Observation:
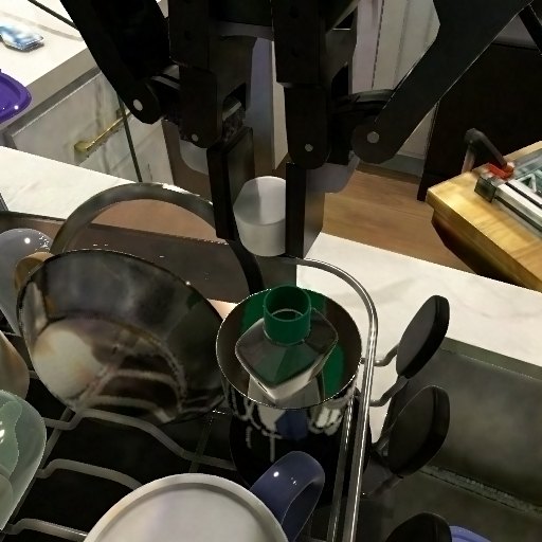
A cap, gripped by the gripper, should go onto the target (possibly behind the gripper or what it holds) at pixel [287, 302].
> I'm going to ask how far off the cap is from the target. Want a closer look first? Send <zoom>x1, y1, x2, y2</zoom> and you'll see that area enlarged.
<zoom>180, 180, 370, 370</zoom>
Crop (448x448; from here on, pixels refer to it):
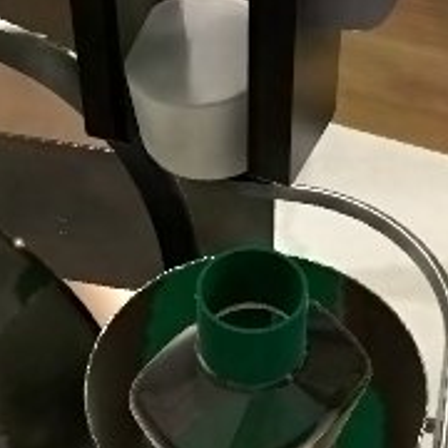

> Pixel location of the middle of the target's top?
(252, 287)

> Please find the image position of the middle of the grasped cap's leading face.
(212, 120)

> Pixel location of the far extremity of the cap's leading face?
(211, 64)

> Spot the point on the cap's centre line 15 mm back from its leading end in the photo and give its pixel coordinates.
(201, 59)

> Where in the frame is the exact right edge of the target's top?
(308, 286)

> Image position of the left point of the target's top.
(195, 288)

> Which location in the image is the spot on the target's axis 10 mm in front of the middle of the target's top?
(252, 251)

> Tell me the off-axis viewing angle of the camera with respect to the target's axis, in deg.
40 degrees

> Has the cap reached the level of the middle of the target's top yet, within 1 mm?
No

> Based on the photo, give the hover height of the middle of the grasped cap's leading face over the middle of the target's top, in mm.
36 mm

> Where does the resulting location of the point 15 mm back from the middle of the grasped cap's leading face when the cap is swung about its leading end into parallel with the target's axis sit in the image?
(210, 47)

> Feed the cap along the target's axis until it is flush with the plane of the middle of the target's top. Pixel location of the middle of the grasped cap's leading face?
(217, 265)

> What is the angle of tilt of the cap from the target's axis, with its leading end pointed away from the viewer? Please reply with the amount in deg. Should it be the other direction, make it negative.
10

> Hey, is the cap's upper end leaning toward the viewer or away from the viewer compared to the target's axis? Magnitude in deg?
Toward, 10 degrees

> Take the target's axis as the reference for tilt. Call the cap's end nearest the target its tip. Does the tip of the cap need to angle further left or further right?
Further left

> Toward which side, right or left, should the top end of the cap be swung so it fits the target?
right

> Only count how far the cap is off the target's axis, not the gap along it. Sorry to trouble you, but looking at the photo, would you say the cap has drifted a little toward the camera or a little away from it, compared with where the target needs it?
away

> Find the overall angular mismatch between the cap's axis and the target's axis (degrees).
11 degrees
